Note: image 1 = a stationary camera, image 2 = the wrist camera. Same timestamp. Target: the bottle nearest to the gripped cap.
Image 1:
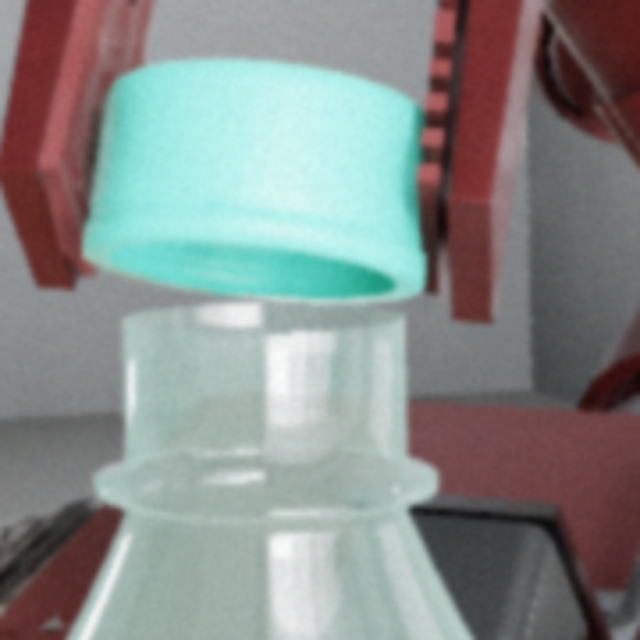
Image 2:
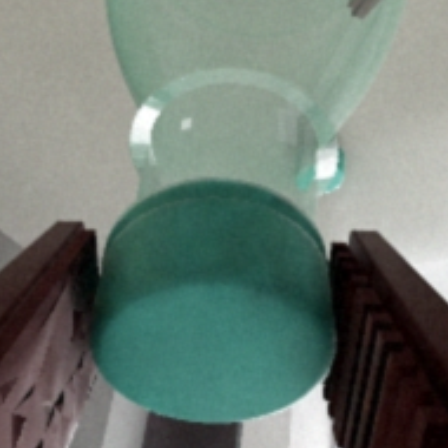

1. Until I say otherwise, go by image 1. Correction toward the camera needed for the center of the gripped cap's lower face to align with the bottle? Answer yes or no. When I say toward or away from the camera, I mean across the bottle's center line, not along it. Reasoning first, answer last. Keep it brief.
Image 1: leading end at (252, 272), bottle at (265, 470)
Image 2: leading end at (214, 272), bottle at (231, 163)
Let g be the gap along the axis, d the offset away from image 1's camera, and s the offset to the right in image 1
s ≈ -1.0 mm
In image 1 it looks 18.9 mm out along the axis: 0.98 g + 0.18 d = 18.9
In image 2 it looks 15.9 mm out along the axis: 0.73 g - 0.67 d - 0.14 s = 15.9
Solving: g = 19.7 mm, d = -2.1 mm
Answer: No
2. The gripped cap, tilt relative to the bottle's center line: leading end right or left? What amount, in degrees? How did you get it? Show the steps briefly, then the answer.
Leading end at (252, 272)
10 mm back along its center line: (262, 171)
If it were straight, that would be at (250, 169)
The difference has a component of 11.8 px right
At about 10.26 px/mm, that's 11.8 / 10.26 = 1.2 mm
Its tail end leans asin(1.2 / 10) = 7° that way, so its leading end points left
Answer: Left, 7°
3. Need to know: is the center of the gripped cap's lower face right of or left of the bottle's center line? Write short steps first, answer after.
Leading end at (252, 272), bottle at (265, 470)
Gap along the axis ≈ 19.6 mm
Pushed straight on, it lands at (255, 474)
Its miss has a component of 10.6 px left
Scale that way ≈ 10.27 px/mm
Offset = 10.6 / 10.27 = 1.0 mm
Answer: Left
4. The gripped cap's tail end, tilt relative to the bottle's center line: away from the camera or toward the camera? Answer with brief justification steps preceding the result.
If it were straight, the gripped cap would be seen about 85° from end-on
It's seen about 99° from end-on
Its tail end leans 99 - 85 = 14° away from the camera, so its leading end points toward the camera
Answer: Away
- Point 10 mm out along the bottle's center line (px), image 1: (264, 368)
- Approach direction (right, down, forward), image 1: [0.02, 1.00, 0.00]
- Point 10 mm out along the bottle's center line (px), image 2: (225, 212)
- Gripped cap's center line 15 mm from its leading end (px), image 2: (211, 350)
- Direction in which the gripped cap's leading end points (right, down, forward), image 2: [0.05, -0.75, 0.66]
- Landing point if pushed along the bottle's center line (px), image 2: (227, 172)
